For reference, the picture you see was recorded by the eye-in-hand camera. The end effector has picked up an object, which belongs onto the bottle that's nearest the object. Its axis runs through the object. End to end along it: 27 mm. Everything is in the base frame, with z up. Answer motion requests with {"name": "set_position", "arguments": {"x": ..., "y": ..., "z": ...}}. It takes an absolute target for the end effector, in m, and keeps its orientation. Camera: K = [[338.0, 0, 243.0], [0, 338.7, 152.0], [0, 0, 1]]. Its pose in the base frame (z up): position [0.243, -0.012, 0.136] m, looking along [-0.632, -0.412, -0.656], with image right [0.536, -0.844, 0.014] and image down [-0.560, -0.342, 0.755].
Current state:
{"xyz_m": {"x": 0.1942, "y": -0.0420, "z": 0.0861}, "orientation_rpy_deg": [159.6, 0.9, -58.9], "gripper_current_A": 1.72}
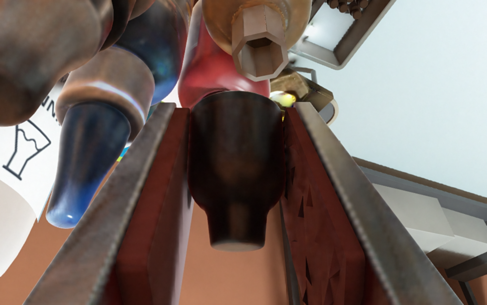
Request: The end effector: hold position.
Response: {"name": "set_position", "arguments": {"x": 0.1942, "y": -0.0420, "z": 0.0861}}
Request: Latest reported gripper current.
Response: 1.72 A
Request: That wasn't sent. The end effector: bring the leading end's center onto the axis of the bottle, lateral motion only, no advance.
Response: {"name": "set_position", "arguments": {"x": 0.1971, "y": -0.0476, "z": 0.0861}}
